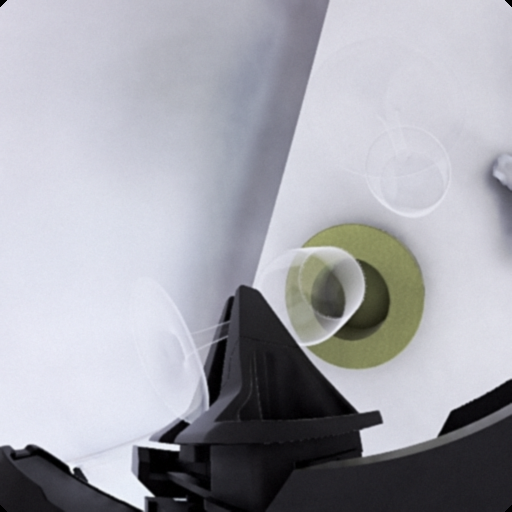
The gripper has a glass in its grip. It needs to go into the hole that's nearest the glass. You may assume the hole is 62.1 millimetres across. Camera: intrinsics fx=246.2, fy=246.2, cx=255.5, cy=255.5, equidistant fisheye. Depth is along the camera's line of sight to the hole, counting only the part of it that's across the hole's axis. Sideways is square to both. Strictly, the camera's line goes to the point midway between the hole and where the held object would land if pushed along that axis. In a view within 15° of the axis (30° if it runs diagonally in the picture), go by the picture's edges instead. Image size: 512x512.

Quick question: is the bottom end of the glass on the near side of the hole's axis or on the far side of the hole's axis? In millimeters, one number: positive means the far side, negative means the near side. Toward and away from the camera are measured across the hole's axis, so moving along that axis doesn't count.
3.8
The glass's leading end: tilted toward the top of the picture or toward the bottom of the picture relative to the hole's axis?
up
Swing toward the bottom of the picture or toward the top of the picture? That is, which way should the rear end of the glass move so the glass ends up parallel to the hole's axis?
up
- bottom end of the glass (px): [331, 283]
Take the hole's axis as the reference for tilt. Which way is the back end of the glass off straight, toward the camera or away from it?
Away from the camera, by 5.4°.
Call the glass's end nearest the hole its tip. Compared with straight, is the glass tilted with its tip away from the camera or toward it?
It's tilted with its tip toward the camera.
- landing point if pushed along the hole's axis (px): [334, 282]
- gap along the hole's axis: 5.3 mm
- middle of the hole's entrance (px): [348, 300]
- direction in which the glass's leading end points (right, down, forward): [0.68, -0.12, 0.72]
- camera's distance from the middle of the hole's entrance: 18.4 cm
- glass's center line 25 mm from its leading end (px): [314, 291]
